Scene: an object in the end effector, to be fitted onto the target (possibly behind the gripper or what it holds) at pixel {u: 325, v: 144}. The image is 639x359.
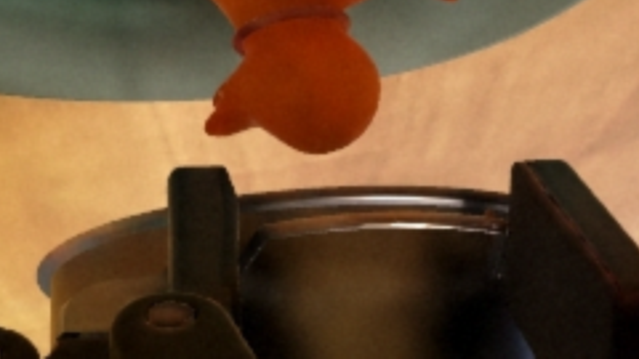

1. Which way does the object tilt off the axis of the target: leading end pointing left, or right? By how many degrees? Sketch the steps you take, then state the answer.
Leading end at [319, 266]
10 mm back along its center line: [324, 325]
If it were straight, that would be at [330, 325]
The difference has a component of 6.2 px left
At about 5.99 px/mm, that's 6.2 / 5.99 = 1.0 mm
Its back end leans asin(1.0 / 10) = 6° that way, so its leading end points right
Final answer: 6° right

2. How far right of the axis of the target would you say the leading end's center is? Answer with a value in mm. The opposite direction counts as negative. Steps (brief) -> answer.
Leading end at [319, 266], target at [325, 144]
Gap along the axis ≈ 20.5 mm
Pushed straight on, it lands at [298, 151]
Its miss has a component of 27.9 px left
Scale that way ≈ 5.67 px/mm
Offset = 27.9 / 5.67 = 4.9 mm
Final answer: -4.9

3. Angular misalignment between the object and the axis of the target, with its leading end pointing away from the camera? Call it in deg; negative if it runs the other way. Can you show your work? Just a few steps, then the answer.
If it were straight, the object would be seen about 79° from end-on
It's seen about 77° from end-on
Its back end leans 79 - 77 = 2° toward the camera, so its leading end points away from the camera
Final answer: 2

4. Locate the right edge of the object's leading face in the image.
[609, 246]

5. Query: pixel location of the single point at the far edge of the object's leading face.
[331, 321]

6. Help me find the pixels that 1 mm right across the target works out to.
5.7

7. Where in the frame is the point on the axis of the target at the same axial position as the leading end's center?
[347, 259]

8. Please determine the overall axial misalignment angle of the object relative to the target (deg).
6
